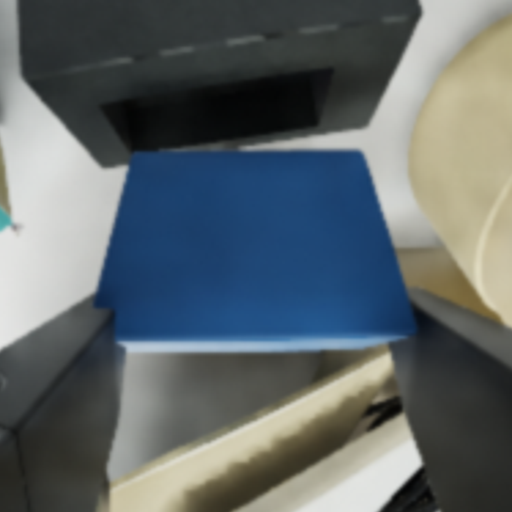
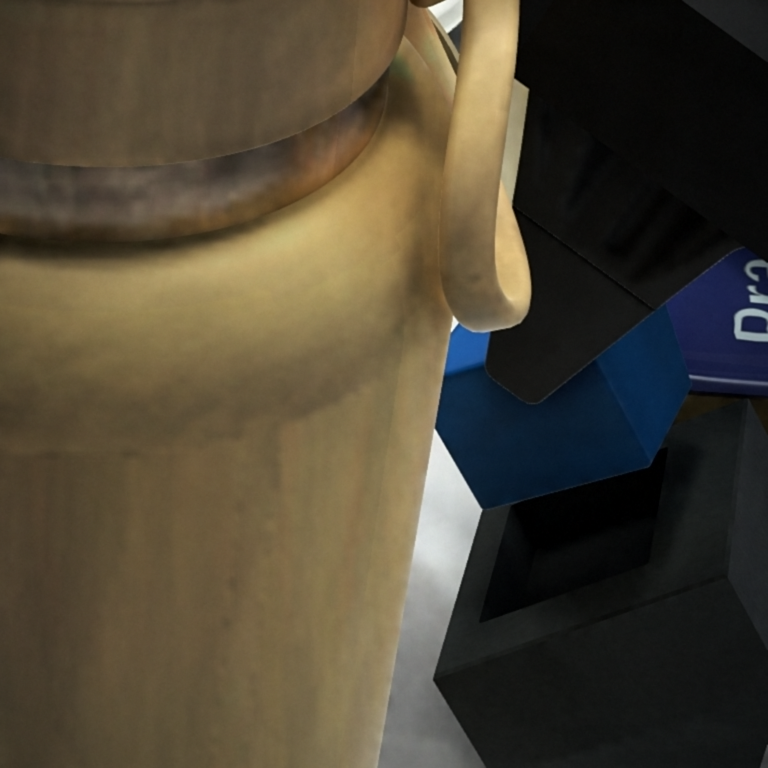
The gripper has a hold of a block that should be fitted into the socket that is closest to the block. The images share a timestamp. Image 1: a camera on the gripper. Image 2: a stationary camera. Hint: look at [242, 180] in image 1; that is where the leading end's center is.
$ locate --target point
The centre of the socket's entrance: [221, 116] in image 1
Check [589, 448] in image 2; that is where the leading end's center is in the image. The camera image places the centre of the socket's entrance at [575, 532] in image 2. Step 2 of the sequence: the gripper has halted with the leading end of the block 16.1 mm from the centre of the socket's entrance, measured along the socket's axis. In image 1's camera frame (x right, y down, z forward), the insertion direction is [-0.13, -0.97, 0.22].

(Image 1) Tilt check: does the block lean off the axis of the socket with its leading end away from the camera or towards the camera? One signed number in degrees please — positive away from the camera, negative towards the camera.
+4
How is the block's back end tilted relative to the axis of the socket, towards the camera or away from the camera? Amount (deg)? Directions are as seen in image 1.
4° towards
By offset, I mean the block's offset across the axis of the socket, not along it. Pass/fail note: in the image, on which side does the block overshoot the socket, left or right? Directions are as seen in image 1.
Right
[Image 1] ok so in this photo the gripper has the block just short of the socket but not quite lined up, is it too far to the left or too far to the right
too far to the right
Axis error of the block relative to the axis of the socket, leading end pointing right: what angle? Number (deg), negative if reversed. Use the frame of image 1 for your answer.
+7
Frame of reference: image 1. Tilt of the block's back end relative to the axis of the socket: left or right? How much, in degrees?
7° left
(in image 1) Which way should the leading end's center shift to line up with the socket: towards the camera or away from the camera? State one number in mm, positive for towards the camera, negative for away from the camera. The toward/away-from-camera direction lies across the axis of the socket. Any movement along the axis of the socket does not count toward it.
-11.2
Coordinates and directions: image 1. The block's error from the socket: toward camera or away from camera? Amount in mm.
Toward camera, 11.2 mm.
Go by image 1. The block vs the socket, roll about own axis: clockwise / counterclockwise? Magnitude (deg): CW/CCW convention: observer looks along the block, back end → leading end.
5° clockwise
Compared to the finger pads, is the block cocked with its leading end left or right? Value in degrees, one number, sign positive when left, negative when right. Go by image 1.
+1
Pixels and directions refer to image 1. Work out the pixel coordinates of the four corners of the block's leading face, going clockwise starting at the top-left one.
[129, 149], [365, 147], [327, 204], [145, 206]
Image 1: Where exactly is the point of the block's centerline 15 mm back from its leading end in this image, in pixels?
[244, 265]
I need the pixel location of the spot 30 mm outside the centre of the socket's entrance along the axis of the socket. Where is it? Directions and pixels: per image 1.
[244, 267]
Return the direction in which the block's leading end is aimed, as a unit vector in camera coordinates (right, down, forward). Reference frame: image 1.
[0.00, -0.96, 0.27]
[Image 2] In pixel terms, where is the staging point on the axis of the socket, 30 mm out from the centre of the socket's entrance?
[502, 402]
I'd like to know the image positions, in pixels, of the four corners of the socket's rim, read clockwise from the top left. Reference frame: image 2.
[510, 505], [668, 446], [648, 563], [478, 624]
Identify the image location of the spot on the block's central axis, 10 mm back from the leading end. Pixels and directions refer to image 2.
[569, 399]
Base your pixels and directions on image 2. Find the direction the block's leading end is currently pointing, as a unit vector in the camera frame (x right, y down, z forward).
[0.39, 0.88, 0.26]
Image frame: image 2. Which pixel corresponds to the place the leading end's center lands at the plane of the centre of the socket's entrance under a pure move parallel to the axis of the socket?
[628, 518]
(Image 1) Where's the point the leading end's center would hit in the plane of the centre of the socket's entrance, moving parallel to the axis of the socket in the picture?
[228, 94]
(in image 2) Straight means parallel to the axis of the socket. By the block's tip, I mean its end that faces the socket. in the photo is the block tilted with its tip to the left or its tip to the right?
left
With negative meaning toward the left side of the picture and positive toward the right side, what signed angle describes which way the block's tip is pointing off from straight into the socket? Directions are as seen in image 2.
-6°
